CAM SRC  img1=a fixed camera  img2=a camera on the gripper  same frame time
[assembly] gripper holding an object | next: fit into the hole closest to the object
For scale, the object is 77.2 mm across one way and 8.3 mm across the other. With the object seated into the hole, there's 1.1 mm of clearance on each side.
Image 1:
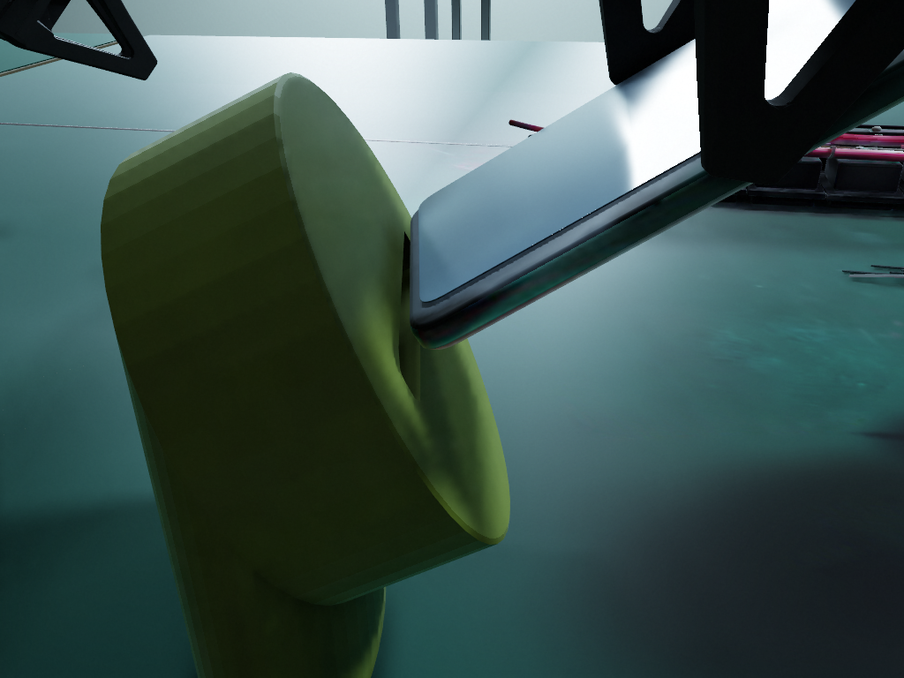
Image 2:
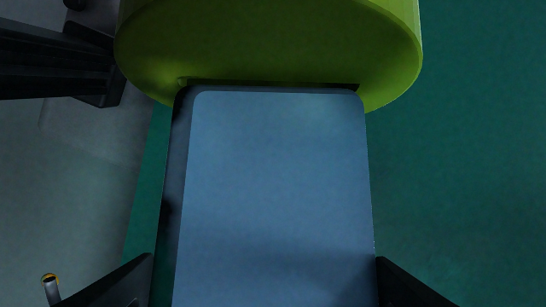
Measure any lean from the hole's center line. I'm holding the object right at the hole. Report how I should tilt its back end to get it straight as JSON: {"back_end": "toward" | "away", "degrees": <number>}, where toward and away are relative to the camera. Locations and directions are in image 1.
{"back_end": "away", "degrees": 2}
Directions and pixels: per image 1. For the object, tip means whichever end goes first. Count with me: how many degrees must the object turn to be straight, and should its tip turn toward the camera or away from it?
2 degrees, toward the camera.
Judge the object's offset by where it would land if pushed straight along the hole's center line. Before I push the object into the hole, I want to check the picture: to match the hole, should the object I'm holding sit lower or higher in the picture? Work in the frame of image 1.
lower
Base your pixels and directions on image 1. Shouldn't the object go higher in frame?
No
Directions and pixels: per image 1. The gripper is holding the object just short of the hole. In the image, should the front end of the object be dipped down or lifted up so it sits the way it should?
up
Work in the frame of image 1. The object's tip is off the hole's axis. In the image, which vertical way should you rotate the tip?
Up
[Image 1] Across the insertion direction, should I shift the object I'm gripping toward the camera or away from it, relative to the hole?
I should shift it away from the camera.
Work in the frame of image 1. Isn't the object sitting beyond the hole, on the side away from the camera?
No
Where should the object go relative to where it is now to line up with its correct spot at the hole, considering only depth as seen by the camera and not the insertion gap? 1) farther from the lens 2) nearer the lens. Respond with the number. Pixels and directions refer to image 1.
1
